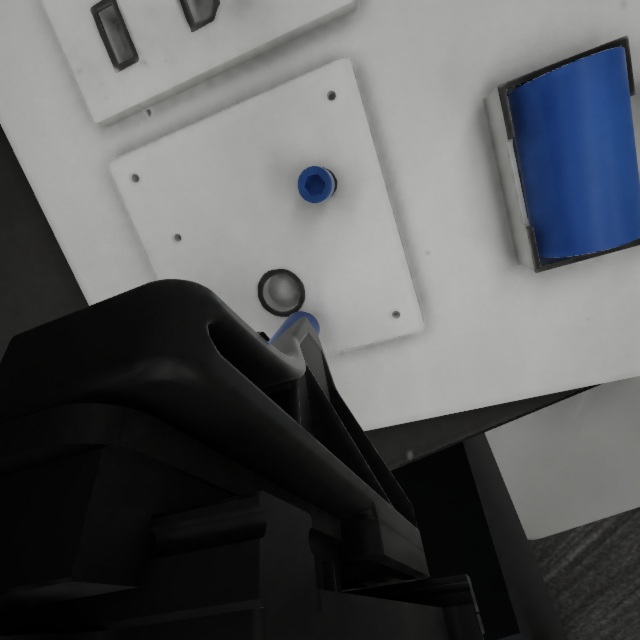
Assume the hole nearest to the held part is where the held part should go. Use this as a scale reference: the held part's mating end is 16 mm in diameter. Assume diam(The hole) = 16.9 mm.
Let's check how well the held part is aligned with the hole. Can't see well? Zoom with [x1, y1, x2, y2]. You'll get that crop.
[230, 230, 390, 390]
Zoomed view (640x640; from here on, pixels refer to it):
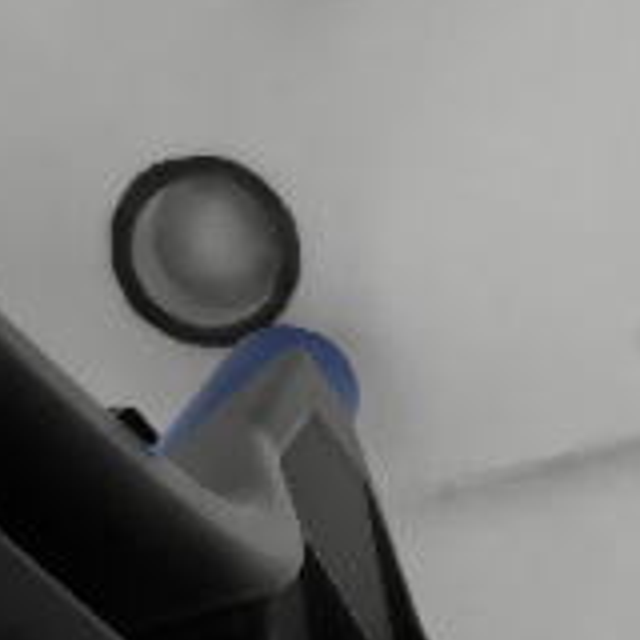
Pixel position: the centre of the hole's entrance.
[205, 253]
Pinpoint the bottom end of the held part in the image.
[288, 394]
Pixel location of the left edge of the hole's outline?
[131, 250]
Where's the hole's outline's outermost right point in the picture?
[281, 256]
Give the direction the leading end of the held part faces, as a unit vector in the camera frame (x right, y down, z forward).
[0.15, -0.28, 0.95]
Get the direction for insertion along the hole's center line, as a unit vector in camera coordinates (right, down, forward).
[0.16, -0.30, 0.94]
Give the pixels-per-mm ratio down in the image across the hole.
8.7
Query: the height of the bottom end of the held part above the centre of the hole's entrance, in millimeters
5 mm
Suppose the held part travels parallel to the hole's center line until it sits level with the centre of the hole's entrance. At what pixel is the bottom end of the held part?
[298, 379]
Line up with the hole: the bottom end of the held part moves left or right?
Left
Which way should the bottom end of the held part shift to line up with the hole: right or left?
Left
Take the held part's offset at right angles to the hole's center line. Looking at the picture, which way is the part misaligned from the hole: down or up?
Down
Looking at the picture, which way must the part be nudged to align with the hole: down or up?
Up
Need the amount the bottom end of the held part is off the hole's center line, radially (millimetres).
18 mm
